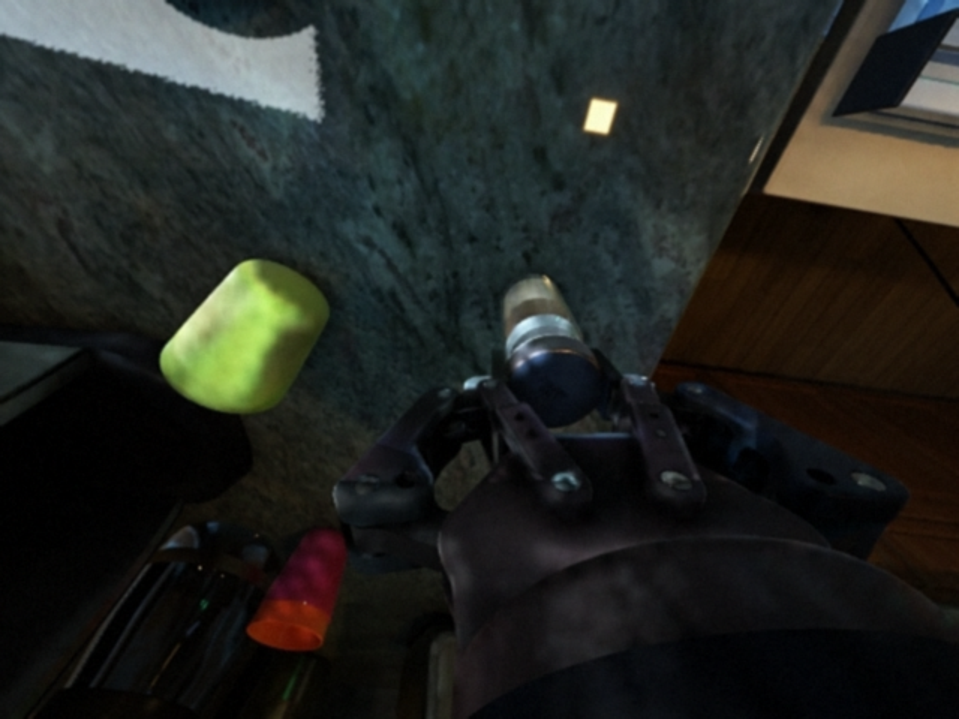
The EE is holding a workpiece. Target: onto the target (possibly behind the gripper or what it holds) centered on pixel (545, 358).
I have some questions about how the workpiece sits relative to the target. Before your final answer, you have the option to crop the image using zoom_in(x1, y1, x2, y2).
zoom_in(470, 280, 640, 450)
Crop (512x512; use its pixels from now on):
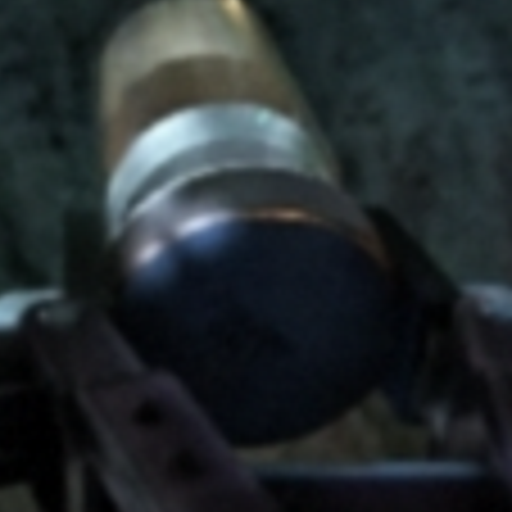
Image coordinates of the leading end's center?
(237, 287)
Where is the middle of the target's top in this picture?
(226, 237)
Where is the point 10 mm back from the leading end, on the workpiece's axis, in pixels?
(247, 322)
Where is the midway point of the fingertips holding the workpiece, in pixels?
(218, 255)
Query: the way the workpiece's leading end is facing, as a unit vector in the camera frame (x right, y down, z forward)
[0.03, -0.49, 0.87]
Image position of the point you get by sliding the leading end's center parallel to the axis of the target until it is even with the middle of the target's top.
(226, 248)
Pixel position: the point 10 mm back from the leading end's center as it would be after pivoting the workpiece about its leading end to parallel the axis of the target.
(247, 324)
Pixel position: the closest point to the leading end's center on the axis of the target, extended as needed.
(237, 276)
